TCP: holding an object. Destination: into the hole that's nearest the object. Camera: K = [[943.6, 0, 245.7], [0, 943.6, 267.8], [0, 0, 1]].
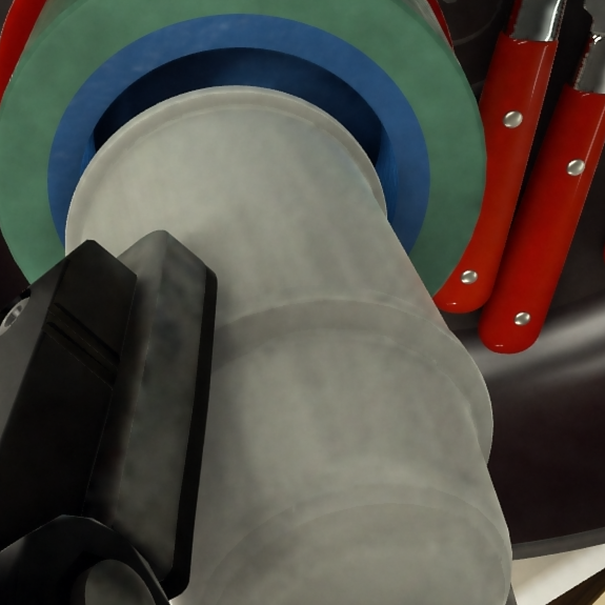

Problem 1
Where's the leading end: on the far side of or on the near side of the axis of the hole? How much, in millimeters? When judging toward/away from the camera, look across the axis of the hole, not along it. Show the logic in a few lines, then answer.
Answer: Leading end at (228, 240), hole at (239, 198)
Gap along the axis ≈ 7.8 mm
Pushed straight in, it lands at (227, 211)
Its miss has a component of 13.1 px to the far side
Scale that way ≈ 5.66 px/mm
Offset = 13.1 / 5.66 = 2.3 mm
Final answer: Far side, 2.3 mm
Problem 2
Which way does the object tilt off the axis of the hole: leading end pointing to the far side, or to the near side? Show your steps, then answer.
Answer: Leading end at (228, 240)
50 mm back along its center line: (304, 461)
If it were straight, that would be at (229, 510)
The difference has a component of 41.0 px to the near side
At about 6.81 px/mm, that's 41.0 / 6.81 = 6.0 mm
Its back end leans asin(6.0 / 50) = 7° that way, so its leading end points to the far side
Final answer: Far side
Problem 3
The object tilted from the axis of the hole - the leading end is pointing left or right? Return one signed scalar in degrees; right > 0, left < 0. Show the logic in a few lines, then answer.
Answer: Leading end at (228, 240)
50 mm back along its center line: (304, 461)
If it were straight, that would be at (229, 510)
The difference has a component of 74.5 px right
At about 9.94 px/mm, that's 74.5 / 9.94 = 7.5 mm
Its back end leans asin(7.5 / 50) = 9° that way, so its leading end points left
Final answer: -9
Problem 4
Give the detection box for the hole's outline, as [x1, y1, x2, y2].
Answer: [79, 47, 397, 323]
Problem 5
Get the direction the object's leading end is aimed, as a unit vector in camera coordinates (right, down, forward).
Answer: [-0.17, -0.46, 0.87]
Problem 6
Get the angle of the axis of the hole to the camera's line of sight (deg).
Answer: 31 deg
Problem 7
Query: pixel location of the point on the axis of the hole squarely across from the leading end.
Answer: (240, 226)
